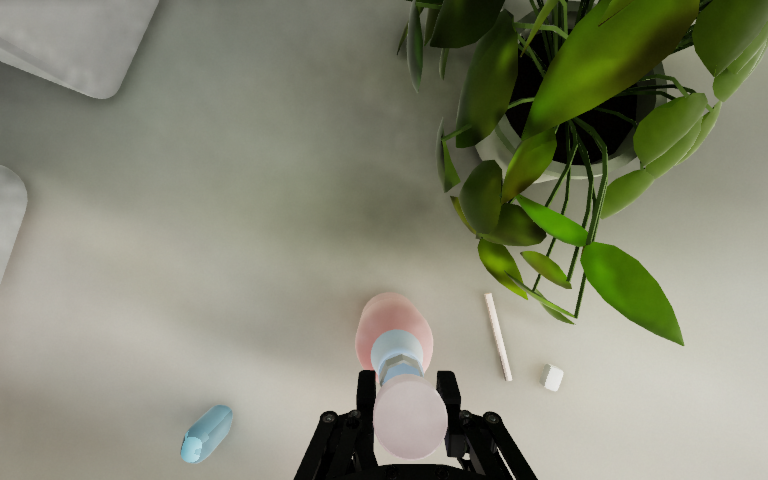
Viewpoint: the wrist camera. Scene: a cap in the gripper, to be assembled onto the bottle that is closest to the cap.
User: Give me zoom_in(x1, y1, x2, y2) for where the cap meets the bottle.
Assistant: zoom_in(340, 340, 480, 480)
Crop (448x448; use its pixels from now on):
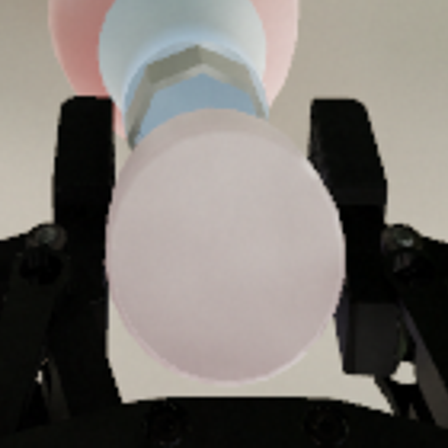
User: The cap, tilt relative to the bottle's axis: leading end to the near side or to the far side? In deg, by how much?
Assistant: far side, 8.9°
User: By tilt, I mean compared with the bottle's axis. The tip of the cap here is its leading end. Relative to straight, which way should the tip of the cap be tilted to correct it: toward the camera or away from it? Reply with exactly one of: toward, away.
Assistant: toward
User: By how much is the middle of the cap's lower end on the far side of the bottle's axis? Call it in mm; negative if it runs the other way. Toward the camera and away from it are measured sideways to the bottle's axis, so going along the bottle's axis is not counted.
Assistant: 0.4
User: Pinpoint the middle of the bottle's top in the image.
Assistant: x=201, y=140
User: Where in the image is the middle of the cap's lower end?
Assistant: x=217, y=223
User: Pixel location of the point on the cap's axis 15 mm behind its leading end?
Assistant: x=225, y=252
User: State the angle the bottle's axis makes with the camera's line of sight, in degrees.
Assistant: 18.7°
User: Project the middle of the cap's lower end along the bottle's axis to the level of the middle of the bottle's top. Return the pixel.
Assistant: x=200, y=143
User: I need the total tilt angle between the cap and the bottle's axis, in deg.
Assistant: 8.9°
